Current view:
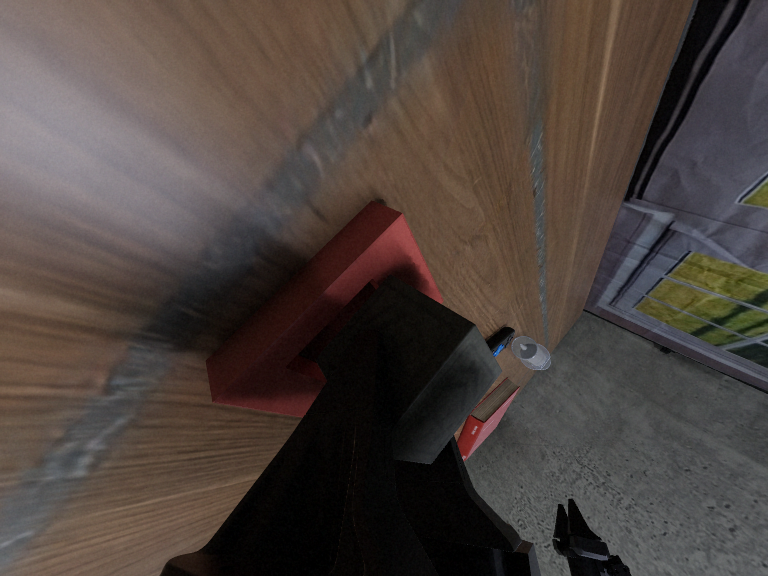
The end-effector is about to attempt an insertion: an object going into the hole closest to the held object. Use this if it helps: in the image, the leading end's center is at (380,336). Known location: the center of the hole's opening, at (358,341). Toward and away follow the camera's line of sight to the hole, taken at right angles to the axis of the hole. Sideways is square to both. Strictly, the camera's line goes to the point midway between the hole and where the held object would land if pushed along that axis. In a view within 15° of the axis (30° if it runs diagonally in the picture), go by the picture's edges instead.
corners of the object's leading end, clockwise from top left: (389,273), (429,319), (372,387), (313,359)
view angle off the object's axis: 49 degrees
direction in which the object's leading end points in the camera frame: [-0.56, -0.38, 0.74]
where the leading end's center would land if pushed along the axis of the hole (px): (371,327)
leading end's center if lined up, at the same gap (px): (366,351)
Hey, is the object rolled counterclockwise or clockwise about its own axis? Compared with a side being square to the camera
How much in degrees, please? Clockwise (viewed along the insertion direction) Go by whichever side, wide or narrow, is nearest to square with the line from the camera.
4 degrees counterclockwise
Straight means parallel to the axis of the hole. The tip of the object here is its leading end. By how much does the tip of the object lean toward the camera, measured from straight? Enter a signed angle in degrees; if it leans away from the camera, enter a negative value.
-7°
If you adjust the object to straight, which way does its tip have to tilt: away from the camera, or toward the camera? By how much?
Toward the camera, 7 degrees
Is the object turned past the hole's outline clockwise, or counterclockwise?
counterclockwise
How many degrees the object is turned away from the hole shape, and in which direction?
2° counterclockwise
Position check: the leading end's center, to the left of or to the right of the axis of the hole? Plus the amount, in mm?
11 mm right
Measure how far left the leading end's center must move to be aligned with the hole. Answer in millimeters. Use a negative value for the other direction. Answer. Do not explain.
11
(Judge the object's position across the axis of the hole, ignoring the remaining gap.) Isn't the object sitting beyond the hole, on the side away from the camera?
No
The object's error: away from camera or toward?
Toward the camera.
